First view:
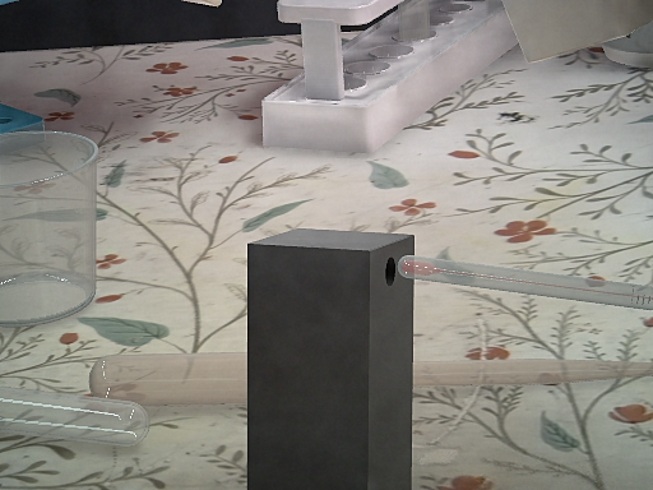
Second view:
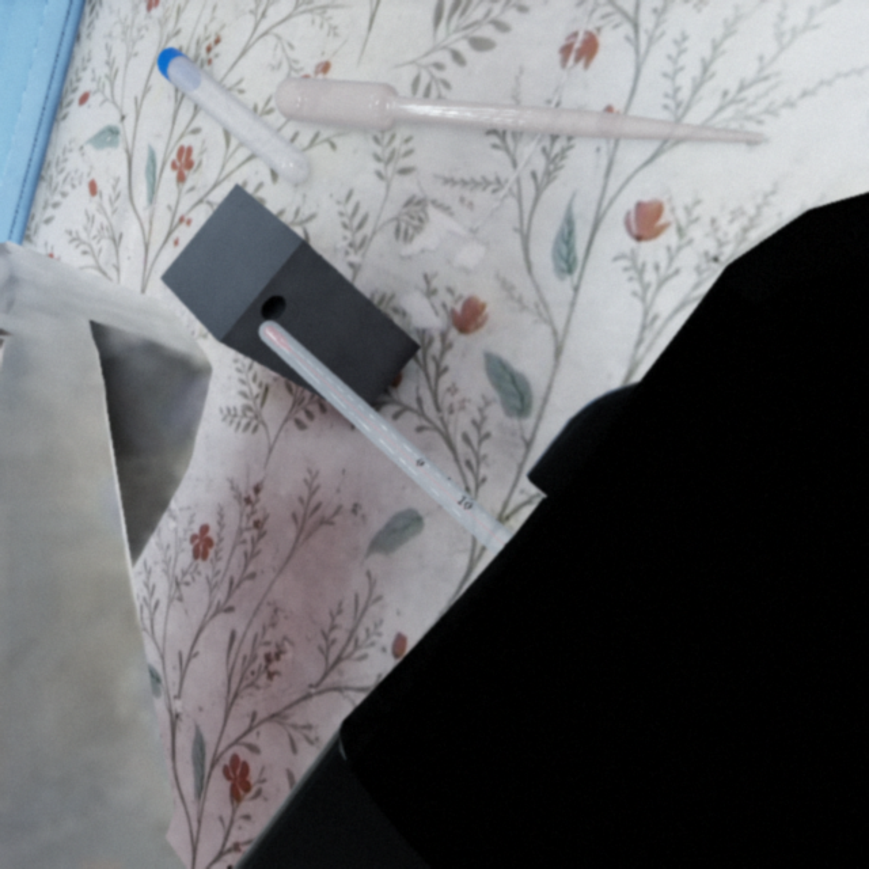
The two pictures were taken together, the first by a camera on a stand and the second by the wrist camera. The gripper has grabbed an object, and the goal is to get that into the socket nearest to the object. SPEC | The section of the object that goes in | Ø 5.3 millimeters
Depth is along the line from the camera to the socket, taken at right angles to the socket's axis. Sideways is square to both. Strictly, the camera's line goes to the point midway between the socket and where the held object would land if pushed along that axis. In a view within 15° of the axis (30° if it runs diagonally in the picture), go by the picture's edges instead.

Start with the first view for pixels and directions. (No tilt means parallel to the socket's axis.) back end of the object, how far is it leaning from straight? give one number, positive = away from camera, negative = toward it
+2°
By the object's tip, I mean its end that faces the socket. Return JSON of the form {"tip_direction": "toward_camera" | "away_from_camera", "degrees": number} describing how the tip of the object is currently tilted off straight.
{"tip_direction": "toward_camera", "degrees": 2}
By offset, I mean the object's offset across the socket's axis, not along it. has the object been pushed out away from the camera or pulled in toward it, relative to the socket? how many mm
pulled in toward the camera, 4.8 mm
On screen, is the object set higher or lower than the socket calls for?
higher
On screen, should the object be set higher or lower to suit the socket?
lower
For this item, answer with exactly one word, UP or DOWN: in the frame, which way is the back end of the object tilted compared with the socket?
DOWN
